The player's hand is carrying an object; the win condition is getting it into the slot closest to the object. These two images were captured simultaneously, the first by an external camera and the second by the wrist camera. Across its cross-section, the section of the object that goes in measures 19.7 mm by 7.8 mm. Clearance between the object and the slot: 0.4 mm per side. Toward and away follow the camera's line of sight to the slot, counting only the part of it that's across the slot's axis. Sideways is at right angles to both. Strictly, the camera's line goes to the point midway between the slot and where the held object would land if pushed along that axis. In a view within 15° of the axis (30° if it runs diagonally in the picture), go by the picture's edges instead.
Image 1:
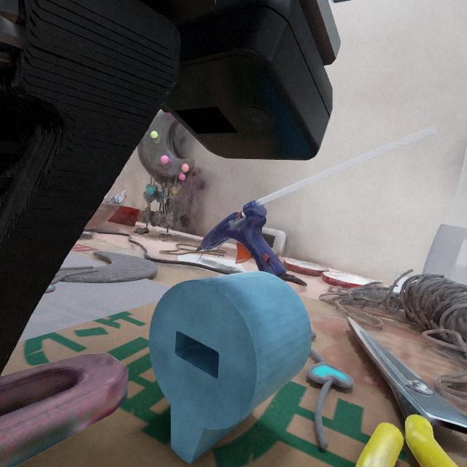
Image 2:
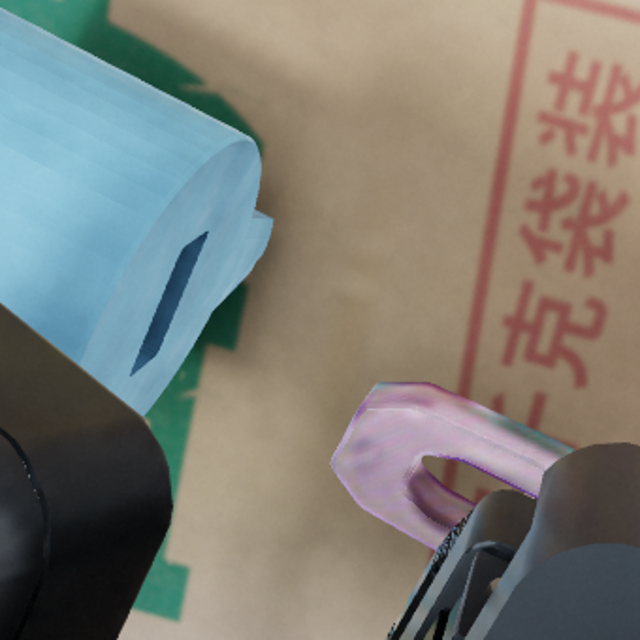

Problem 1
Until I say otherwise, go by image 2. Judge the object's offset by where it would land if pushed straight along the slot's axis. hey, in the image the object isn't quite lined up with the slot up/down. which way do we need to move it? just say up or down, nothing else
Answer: up

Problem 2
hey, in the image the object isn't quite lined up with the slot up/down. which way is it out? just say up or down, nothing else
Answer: down

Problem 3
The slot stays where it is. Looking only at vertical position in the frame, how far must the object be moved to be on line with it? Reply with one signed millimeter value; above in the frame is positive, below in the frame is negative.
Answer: +3.3 mm

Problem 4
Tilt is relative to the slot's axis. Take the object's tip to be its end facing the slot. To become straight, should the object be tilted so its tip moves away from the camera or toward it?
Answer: It should be tilted so its tip moves away from the camera.
